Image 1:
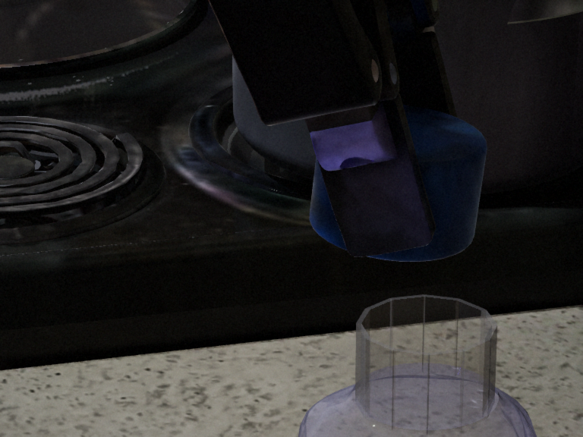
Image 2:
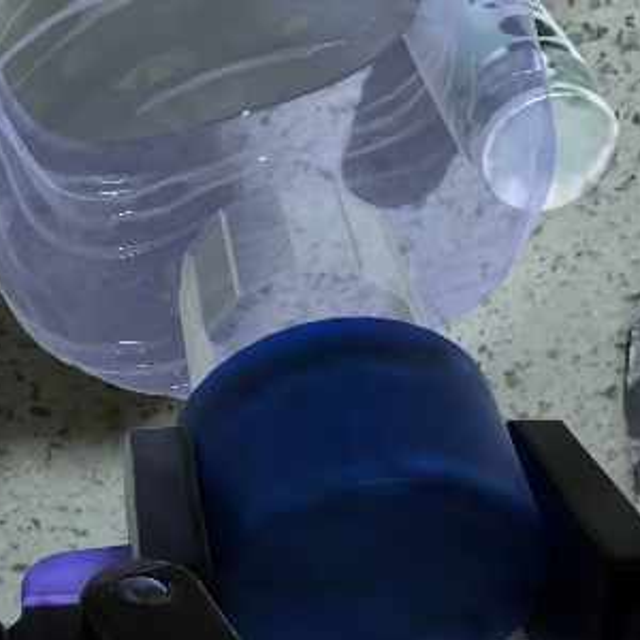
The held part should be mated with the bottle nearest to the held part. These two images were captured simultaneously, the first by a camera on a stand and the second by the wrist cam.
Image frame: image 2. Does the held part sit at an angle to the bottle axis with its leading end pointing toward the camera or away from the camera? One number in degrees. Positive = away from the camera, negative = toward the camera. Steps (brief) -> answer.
Leading end at (329, 435)
20 mm back along its center line: (359, 557)
If it were straight, that would be at (357, 545)
The difference has a component of 12.3 px away from the camera
At about 5.88 px/mm, that's 12.3 / 5.88 = 2.1 mm
Its tail end leans asin(2.1 / 20) = 6° that way, so its leading end points toward the camera
Answer: -6
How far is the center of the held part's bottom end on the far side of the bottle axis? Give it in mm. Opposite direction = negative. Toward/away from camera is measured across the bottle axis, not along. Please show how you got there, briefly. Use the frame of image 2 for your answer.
Image 2: leading end at (329, 435), bottle at (311, 366)
Image 1: leading end at (390, 229), bottle at (426, 324)
Let g be the gap along the axis, d the offset away from image 2's camera, and s the offset to the right in image 2
s ≈ 0.1 mm
In image 2 it looks 9.1 mm out along the axis: 0.62 g + 0.78 d = 9.1
In image 1 it looks 23.6 mm out along the axis: 0.9 g + 0.05 d + 0.43 s = 23.6
Solving: g = 26.7 mm, d = -9.6 mm
Answer: -9.6
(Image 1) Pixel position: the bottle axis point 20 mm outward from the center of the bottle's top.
(428, 253)
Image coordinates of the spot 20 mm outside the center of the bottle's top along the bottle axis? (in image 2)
(334, 455)
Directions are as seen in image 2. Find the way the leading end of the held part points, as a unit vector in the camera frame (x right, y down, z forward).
[-0.08, -0.73, 0.68]
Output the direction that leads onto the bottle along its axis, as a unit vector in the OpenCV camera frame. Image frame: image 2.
[-0.06, -0.66, 0.75]
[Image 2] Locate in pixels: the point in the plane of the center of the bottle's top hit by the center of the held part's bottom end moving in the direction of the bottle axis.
(298, 315)
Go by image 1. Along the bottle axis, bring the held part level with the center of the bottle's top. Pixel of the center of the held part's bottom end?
(389, 325)
